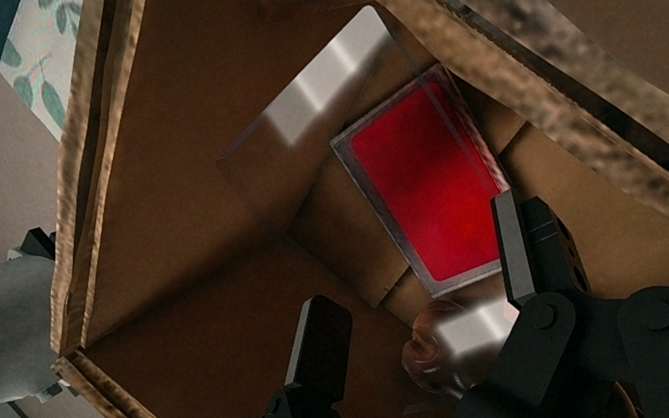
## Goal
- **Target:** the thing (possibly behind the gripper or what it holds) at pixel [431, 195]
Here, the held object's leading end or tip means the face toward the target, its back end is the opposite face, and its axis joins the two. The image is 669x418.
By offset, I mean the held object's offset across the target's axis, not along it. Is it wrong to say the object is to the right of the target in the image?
No

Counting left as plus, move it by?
10.0 mm

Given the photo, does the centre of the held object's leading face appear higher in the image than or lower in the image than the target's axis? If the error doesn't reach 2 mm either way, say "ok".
Higher

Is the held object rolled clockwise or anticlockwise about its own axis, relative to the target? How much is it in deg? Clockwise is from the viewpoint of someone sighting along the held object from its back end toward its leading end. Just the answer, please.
Anticlockwise, 2°

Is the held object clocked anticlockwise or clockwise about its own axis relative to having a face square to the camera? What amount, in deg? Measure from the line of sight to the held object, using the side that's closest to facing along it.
Clockwise, 11°
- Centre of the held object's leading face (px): [388, 247]
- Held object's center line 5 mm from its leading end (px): [382, 253]
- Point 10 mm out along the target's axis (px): [426, 200]
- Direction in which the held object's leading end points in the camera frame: [0.41, -0.37, 0.83]
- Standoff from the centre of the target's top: 104.7 mm
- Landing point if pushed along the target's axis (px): [448, 184]
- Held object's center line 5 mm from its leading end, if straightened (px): [383, 252]
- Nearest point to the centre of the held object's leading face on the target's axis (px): [362, 263]
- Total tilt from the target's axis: 4°
